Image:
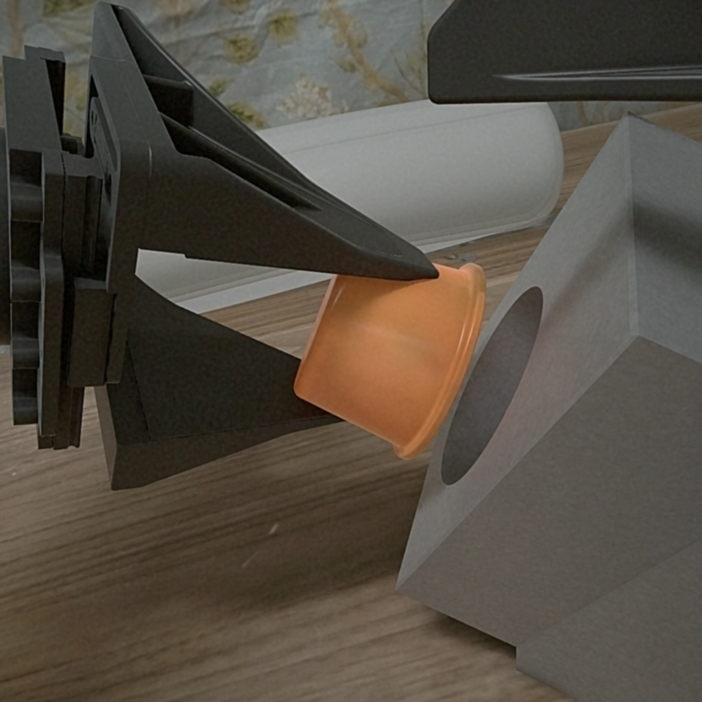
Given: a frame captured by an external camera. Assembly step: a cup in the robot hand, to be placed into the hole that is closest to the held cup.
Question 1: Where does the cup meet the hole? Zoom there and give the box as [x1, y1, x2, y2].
[280, 150, 700, 570]
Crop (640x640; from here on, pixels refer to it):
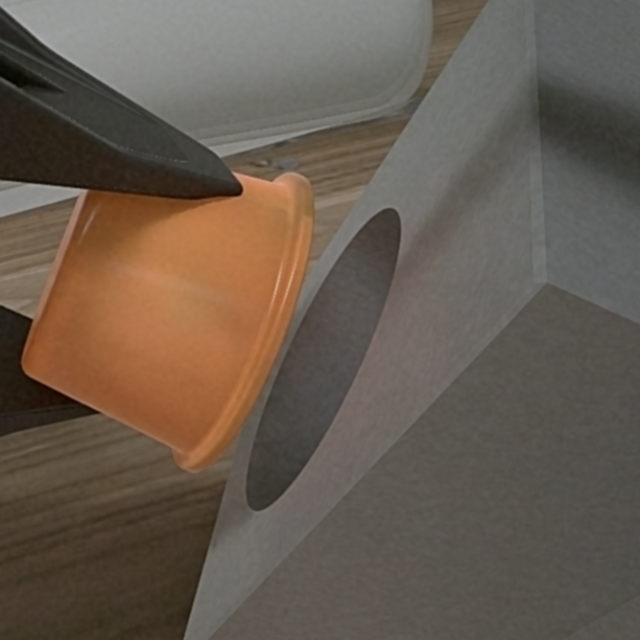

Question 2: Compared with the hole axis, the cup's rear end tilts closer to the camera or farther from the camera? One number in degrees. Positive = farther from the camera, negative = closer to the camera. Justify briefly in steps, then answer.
If it were straight, the cup would be seen about 83° from end-on
It's seen about 76° from end-on
Its rear end leans 83 - 76 = 7° closer to the camera, so its leading end points farther from the camera
So: -7
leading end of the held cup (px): (241, 323)
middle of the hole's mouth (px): (316, 358)
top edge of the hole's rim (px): (386, 208)
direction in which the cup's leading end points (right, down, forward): [0.93, 0.34, 0.10]
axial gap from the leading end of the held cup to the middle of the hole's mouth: 16.4 mm
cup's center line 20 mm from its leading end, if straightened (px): (150, 281)
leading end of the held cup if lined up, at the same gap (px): (241, 323)
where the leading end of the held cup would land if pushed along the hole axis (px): (316, 357)
